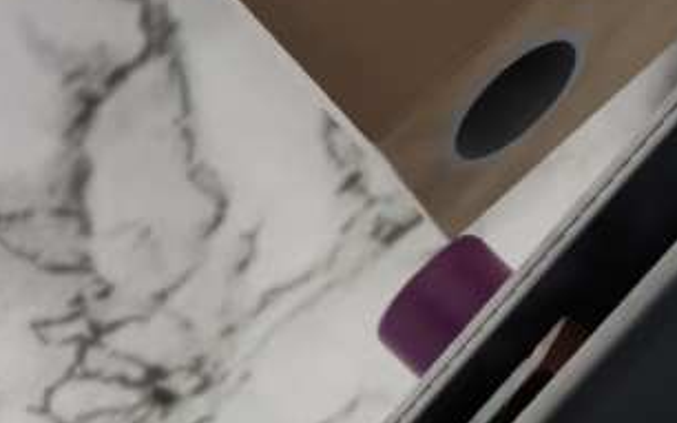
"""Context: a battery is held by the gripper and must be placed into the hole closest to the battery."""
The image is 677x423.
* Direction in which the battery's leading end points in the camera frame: [-0.72, -0.68, 0.13]
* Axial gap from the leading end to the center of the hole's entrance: 7.4 mm
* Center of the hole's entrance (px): [516, 100]
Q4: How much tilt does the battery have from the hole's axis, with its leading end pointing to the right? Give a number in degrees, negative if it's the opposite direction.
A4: -4
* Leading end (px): [420, 281]
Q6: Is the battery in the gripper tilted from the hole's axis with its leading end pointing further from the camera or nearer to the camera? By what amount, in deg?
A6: Nearer, 9°
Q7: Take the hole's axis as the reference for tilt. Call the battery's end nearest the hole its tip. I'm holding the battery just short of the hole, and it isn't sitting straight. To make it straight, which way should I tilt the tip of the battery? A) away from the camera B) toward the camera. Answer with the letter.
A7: A
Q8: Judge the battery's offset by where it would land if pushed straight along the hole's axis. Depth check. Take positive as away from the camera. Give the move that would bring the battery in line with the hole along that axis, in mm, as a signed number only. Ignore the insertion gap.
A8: +5.9
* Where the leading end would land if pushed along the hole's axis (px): [354, 209]
